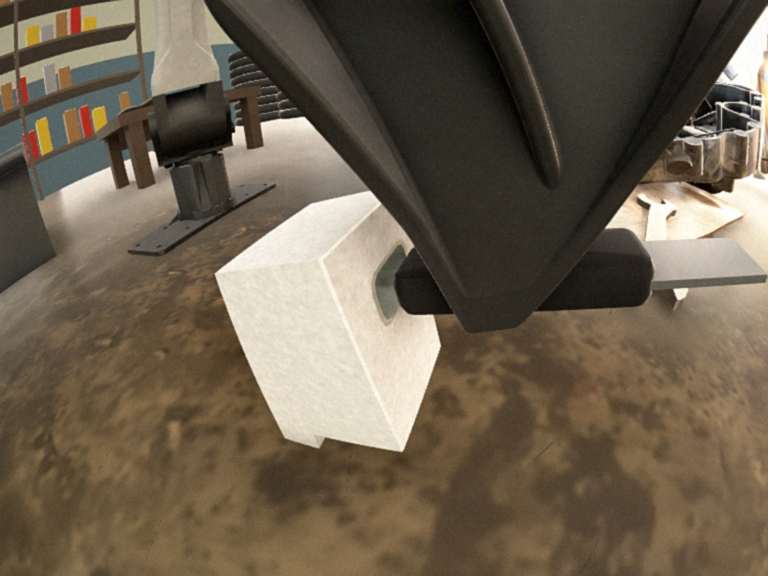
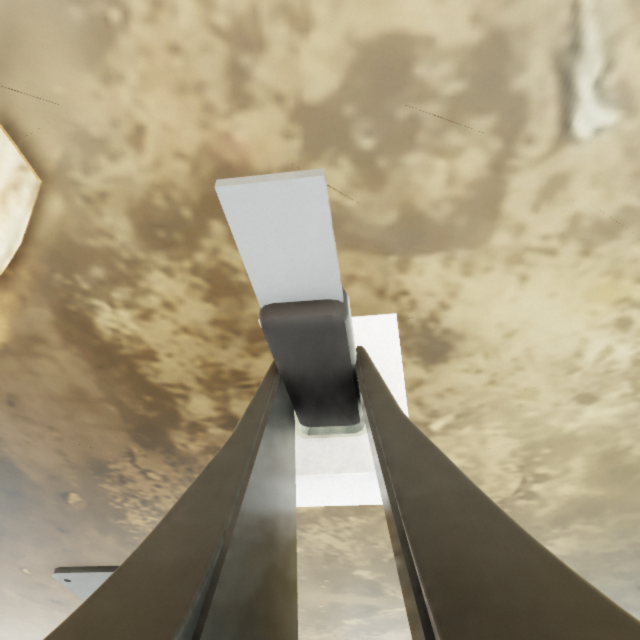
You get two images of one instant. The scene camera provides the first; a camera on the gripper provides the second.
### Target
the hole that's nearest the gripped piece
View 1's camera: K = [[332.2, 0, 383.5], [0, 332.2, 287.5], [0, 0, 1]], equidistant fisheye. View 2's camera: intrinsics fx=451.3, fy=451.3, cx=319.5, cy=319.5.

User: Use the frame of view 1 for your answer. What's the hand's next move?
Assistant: It's lined up and straight, so push it straight in.

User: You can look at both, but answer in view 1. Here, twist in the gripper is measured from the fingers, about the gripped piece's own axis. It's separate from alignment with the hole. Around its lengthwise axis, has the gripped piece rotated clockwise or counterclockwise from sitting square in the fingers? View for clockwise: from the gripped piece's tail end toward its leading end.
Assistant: clockwise

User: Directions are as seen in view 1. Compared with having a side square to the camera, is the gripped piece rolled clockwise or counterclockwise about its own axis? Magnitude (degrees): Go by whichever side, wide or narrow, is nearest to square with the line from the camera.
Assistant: 29 deg counterclockwise
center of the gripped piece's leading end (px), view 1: [405, 277]
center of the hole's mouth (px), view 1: [394, 279]
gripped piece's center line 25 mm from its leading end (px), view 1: [509, 270]
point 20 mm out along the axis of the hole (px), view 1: [475, 274]
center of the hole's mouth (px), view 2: [331, 416]
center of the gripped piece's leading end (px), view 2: [331, 413]
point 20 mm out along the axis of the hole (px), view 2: [323, 385]
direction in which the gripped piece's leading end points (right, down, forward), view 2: [0.14, 0.61, 0.78]
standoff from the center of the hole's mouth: 3 mm
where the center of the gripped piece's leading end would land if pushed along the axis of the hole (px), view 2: [332, 418]
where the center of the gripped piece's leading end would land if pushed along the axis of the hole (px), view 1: [393, 278]
